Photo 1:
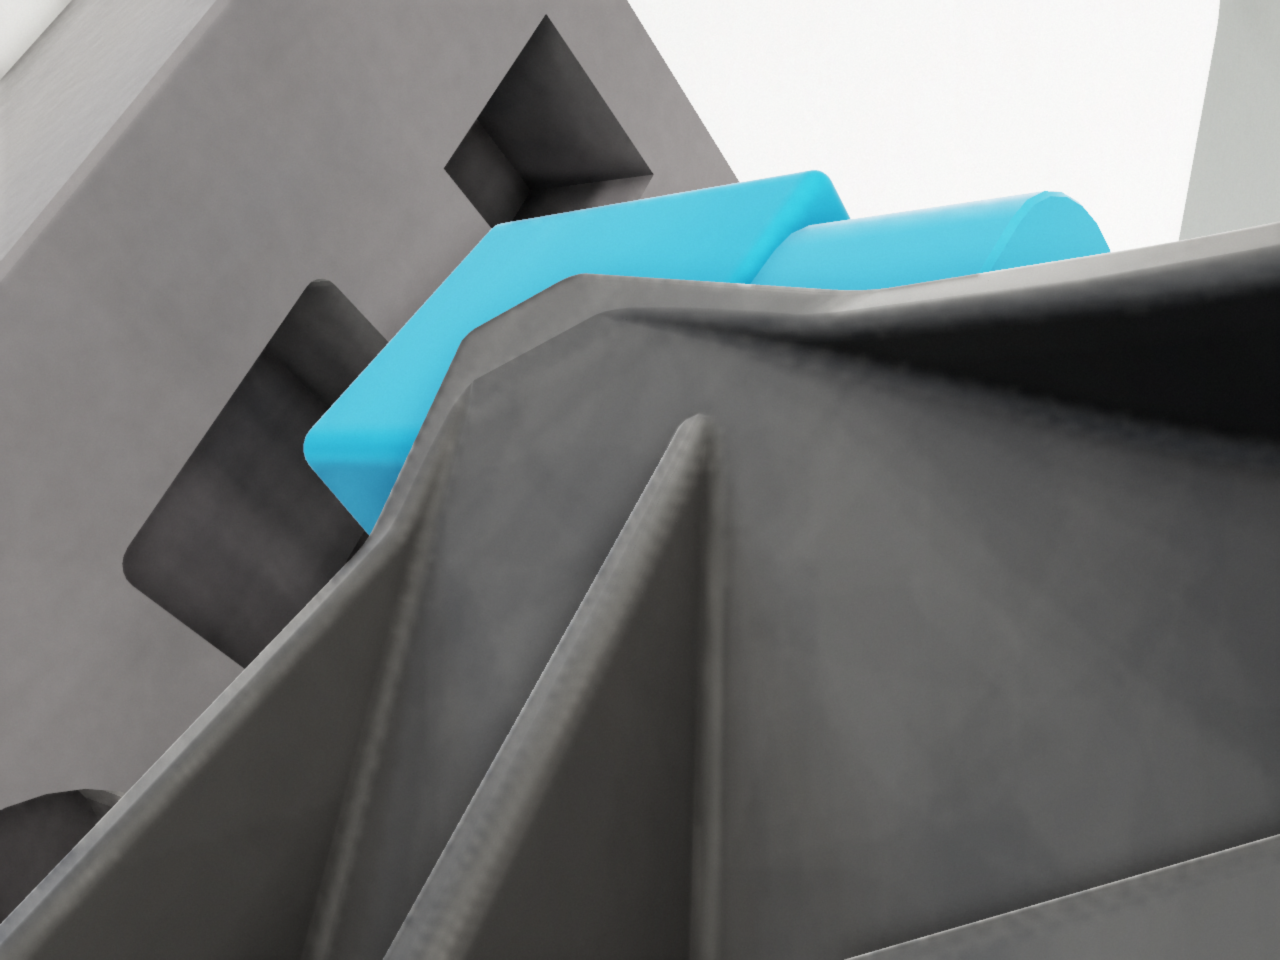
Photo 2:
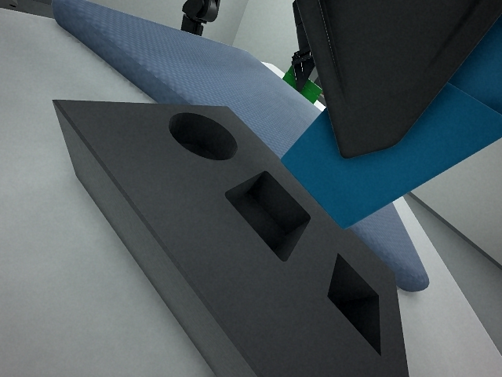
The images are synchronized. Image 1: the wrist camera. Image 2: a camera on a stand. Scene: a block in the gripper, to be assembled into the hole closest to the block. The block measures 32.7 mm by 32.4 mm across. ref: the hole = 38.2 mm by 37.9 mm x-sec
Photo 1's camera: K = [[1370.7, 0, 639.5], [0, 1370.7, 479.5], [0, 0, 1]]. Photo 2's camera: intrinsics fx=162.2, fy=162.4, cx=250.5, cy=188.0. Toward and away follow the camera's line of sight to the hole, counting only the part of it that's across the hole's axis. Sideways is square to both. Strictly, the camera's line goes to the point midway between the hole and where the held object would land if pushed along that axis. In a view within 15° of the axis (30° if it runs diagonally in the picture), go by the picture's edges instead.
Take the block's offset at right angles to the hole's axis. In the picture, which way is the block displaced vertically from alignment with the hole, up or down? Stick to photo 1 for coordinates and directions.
Up
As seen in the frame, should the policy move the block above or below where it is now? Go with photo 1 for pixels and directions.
Below
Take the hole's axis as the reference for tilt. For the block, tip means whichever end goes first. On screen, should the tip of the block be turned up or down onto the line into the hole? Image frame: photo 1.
up
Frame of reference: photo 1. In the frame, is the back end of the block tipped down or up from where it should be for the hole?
up
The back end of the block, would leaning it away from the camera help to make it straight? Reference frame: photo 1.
Yes
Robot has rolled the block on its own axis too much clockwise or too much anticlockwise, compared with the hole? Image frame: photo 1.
clockwise
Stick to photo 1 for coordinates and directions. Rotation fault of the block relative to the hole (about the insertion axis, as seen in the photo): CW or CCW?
CW
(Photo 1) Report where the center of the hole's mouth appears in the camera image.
(344, 520)
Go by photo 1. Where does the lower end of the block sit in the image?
(501, 453)
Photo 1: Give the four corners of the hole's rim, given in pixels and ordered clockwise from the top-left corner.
(319, 268), (520, 483), (368, 760), (111, 570)
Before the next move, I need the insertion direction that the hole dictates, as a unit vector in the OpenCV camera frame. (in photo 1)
[-0.77, -0.04, 0.64]
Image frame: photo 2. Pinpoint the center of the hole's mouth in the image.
(273, 207)
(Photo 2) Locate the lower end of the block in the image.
(321, 184)
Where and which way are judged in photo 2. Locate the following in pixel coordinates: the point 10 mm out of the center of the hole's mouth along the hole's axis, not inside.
(286, 195)
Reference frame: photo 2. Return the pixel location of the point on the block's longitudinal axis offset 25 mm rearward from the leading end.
(380, 135)
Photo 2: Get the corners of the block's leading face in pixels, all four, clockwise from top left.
(277, 159), (308, 156), (356, 204), (343, 232)
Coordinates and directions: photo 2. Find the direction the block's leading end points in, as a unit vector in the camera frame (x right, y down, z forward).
[-0.52, 0.63, 0.57]
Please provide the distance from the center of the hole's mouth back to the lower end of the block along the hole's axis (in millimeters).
23.6
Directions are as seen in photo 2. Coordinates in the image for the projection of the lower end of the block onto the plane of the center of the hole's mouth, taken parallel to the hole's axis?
(286, 212)
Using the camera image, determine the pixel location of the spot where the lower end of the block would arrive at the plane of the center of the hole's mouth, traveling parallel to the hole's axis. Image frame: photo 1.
(347, 447)
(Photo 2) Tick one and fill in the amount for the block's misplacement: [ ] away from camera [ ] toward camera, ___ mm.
Away from camera, 5.0 mm
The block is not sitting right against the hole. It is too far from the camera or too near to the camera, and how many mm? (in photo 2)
Too far from the camera, by 5.0 mm.
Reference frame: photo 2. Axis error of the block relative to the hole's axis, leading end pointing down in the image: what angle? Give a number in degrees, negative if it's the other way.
1
